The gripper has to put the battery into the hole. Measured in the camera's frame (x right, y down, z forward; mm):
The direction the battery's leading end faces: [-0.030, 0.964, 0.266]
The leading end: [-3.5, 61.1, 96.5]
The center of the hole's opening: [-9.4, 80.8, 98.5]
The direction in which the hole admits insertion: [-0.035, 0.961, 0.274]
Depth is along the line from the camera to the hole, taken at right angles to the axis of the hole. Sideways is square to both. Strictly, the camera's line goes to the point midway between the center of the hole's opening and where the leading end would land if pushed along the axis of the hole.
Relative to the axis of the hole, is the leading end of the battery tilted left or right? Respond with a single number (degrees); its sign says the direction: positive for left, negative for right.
0

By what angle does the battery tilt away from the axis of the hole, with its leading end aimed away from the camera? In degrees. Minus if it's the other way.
-1

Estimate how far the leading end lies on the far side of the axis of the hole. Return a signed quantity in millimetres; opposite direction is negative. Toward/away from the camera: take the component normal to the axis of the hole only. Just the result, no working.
3.3

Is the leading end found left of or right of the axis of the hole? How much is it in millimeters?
right, 5.3 mm
